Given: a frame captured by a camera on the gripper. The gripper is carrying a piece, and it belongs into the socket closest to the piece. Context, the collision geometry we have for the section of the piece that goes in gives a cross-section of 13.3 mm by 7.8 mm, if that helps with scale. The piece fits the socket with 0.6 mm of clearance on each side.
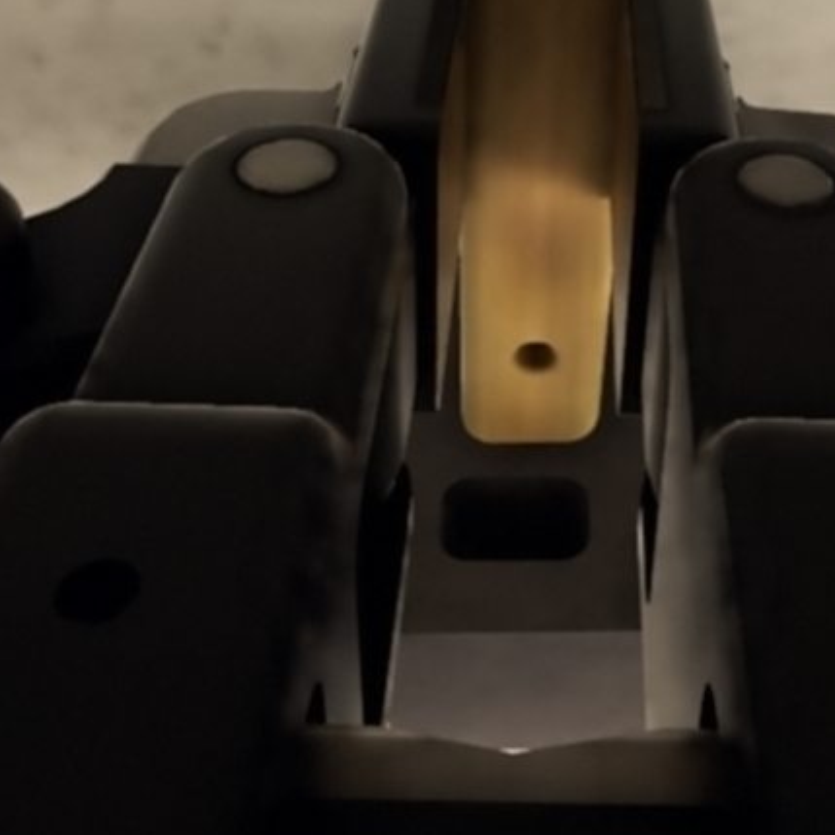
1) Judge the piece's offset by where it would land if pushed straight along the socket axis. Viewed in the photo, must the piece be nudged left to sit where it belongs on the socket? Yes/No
Yes

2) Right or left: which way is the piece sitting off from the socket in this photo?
right

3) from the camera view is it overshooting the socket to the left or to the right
to the right

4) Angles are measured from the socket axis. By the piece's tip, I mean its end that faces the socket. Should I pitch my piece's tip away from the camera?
Yes.

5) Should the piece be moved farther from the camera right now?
No

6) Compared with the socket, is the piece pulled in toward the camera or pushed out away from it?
Pushed out

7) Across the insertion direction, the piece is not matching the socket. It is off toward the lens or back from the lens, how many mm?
Back from the lens, 7.0 mm.

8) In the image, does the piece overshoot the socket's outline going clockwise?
No.

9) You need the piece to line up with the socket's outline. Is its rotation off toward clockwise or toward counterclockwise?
It's off toward counterclockwise.

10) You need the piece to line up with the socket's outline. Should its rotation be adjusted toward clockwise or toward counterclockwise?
It should be adjusted toward clockwise.
